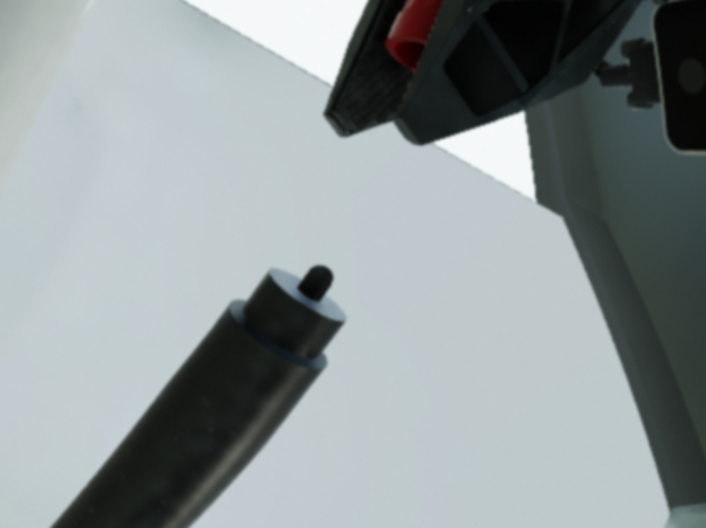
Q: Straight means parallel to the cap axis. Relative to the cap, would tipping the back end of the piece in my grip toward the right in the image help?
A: Yes
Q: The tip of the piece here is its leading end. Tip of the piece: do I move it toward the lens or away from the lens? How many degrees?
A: Away from the lens, 6.5°
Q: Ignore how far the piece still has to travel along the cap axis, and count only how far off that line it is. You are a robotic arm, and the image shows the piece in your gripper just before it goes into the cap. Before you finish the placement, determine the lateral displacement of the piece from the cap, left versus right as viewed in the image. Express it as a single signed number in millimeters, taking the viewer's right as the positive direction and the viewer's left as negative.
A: -2.0 mm
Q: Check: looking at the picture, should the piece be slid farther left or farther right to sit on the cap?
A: Farther right
